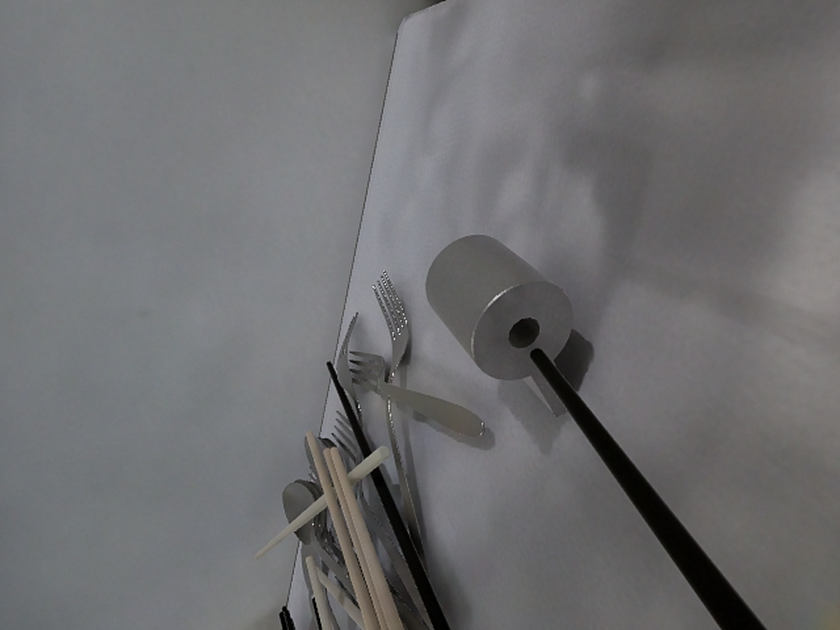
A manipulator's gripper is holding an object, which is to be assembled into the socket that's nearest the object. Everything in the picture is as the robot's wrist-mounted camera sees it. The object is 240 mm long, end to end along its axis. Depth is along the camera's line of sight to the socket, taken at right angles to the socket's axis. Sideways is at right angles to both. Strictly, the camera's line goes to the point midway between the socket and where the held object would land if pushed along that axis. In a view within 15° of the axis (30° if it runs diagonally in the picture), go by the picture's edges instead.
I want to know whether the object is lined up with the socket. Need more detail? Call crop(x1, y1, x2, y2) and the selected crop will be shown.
crop(490, 290, 630, 430)
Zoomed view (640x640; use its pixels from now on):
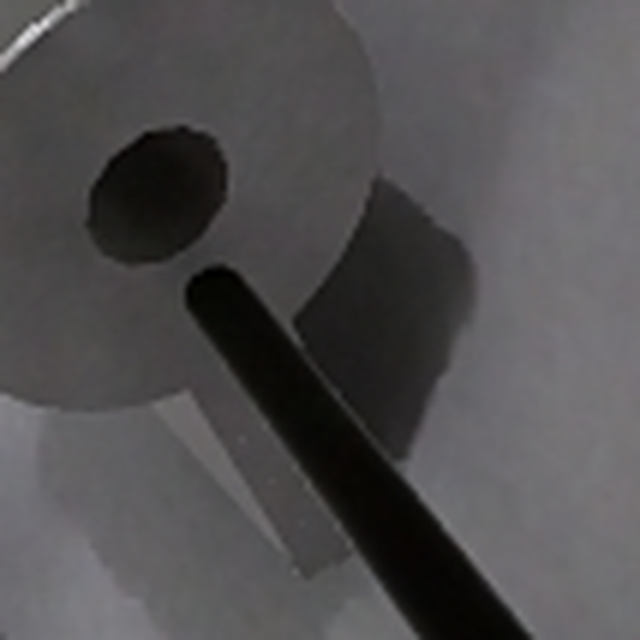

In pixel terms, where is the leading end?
[209, 287]

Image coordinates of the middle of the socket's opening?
[158, 197]

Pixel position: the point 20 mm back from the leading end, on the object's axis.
[329, 446]

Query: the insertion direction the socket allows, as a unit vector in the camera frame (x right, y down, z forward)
[-0.33, -0.45, 0.83]

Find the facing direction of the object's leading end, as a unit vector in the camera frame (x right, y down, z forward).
[-0.19, -0.43, 0.88]

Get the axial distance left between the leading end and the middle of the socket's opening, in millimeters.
2.7 mm

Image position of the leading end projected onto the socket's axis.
[177, 216]

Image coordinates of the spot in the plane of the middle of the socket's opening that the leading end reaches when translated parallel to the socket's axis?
[190, 268]

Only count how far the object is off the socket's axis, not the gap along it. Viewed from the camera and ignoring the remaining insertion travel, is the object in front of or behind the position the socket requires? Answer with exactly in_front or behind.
behind

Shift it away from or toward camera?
Toward

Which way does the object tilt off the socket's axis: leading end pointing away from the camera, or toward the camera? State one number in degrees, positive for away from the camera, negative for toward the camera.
7
